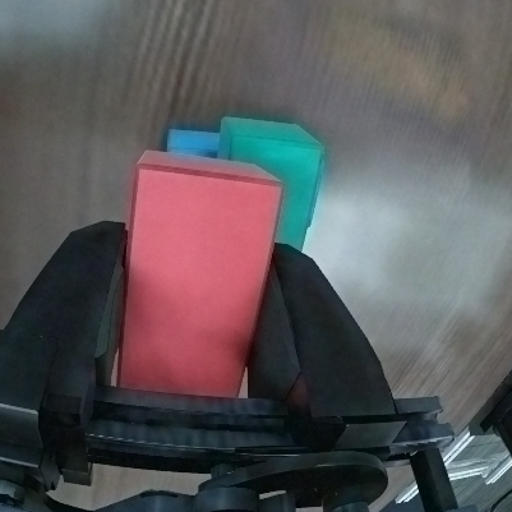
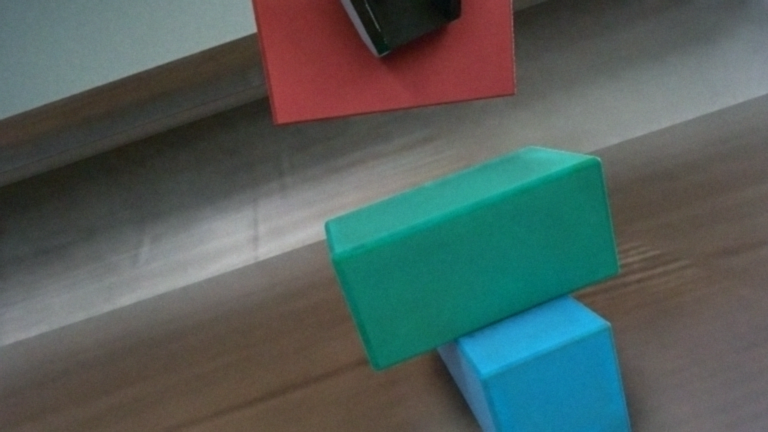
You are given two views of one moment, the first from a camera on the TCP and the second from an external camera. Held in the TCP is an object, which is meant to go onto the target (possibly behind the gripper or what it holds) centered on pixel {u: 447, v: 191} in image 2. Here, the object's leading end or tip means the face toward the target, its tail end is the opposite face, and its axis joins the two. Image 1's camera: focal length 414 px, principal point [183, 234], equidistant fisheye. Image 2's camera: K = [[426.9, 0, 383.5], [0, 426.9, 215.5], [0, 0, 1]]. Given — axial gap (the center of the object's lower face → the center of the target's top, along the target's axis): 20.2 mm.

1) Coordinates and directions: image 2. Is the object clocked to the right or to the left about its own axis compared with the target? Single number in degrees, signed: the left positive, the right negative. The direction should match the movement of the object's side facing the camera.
3.3
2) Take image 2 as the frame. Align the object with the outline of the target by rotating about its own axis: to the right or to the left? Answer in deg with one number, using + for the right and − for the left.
3.3
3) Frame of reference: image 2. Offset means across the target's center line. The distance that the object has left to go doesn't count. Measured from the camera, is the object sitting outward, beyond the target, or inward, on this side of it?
Outward
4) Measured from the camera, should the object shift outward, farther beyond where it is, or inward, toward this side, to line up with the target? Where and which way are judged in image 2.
Inward
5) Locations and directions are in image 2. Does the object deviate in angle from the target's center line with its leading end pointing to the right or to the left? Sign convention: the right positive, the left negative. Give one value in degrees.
-10.8
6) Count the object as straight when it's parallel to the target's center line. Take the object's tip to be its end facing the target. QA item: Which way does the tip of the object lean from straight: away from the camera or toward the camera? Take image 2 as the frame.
The tip leans 3.3° toward the camera.
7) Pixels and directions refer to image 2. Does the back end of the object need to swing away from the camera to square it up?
No
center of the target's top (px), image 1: [264, 232]
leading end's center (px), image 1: [185, 267]
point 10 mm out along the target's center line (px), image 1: [271, 247]
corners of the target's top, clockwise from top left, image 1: [231, 134], [327, 145], [288, 309], [208, 306]
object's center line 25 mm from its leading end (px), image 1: [189, 309]
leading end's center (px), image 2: [390, 110]
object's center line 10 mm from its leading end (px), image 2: [386, 72]
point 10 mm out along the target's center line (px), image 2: [435, 151]
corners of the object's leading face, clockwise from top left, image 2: [274, 126], [285, 123], [478, 98], [517, 94]
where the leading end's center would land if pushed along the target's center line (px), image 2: [411, 177]
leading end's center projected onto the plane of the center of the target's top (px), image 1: [183, 233]
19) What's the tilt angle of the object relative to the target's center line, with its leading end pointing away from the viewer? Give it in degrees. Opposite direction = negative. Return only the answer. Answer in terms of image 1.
10.9
